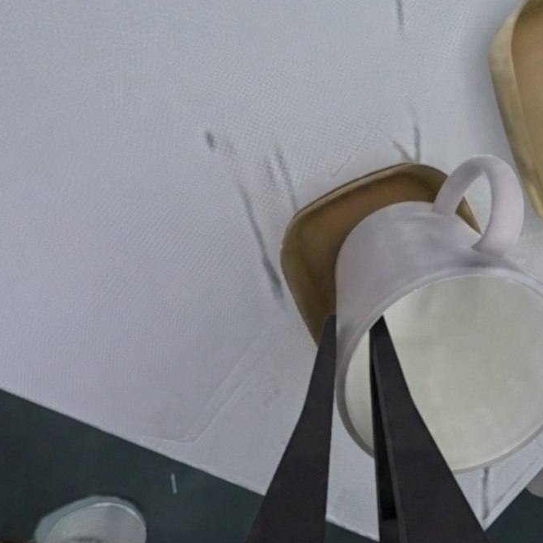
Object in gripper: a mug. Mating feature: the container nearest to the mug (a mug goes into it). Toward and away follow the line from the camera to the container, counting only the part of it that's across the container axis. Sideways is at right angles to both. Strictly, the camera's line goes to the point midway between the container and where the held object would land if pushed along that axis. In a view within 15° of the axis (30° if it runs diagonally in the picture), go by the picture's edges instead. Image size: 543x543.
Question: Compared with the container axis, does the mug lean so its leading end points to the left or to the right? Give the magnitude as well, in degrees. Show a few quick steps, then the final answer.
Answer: Leading end at (410, 273)
50 mm back along its center line: (432, 320)
If it were straight, that would be at (438, 315)
The difference has a component of 7.4 px to the left
At about 2.25 px/mm, that's 7.4 / 2.25 = 3.3 mm
Its rear end leans asin(3.3 / 50) = 4° that way, so its leading end points to the right
=> right, 4 degrees
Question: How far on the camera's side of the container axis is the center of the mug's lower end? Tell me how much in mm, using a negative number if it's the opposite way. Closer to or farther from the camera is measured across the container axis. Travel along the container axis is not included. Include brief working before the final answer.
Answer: Leading end at (410, 273), container at (410, 309)
Gap along the axis ≈ 9.5 mm
Pushed straight in, it lands at (406, 267)
Its miss has a component of 37.8 px nearer to the camera
Scale that way ≈ 1.46 px/mm
Offset = 37.8 / 1.46 = 25.9 mm
=> 25.9
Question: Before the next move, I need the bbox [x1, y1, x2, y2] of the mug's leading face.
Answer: [335, 201, 481, 338]
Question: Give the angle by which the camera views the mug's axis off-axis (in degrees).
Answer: 27 degrees
